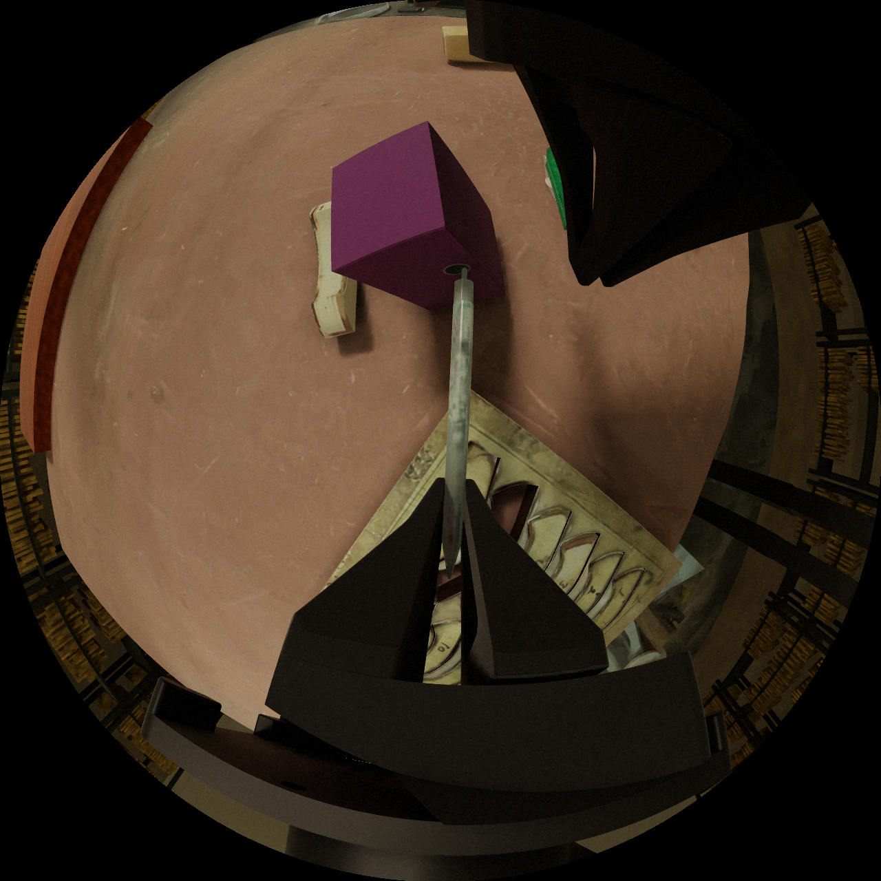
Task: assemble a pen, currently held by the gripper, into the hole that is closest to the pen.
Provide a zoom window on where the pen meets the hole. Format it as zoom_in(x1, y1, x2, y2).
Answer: zoom_in(400, 230, 520, 350)
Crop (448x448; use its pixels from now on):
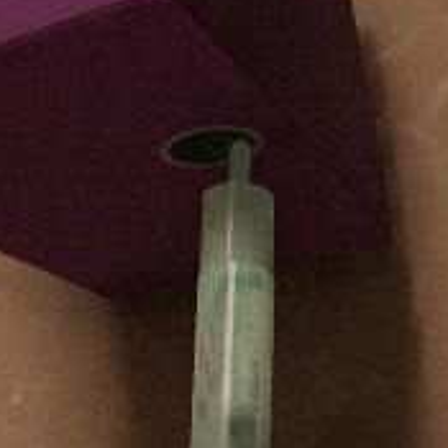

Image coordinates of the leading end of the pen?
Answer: [240, 141]

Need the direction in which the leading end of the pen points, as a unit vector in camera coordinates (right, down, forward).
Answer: [0.05, -1.00, -0.01]

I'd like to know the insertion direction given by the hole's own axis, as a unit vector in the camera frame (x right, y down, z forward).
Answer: [-0.11, -0.98, -0.14]

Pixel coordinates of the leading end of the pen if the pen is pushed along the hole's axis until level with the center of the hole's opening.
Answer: [236, 115]

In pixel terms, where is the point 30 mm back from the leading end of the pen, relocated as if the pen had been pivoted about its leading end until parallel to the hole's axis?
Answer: [277, 410]

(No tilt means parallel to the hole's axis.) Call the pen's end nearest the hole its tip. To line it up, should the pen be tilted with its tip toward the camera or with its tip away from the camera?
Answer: Tilt it 8° with its tip toward the camera.

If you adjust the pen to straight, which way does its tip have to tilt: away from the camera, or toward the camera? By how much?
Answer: Toward the camera, 8 degrees

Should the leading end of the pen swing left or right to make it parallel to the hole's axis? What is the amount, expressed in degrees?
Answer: left, 8 degrees

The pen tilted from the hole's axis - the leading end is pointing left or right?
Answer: right

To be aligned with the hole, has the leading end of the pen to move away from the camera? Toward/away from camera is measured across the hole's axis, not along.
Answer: yes

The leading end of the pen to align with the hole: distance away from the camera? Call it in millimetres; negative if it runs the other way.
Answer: 7.9
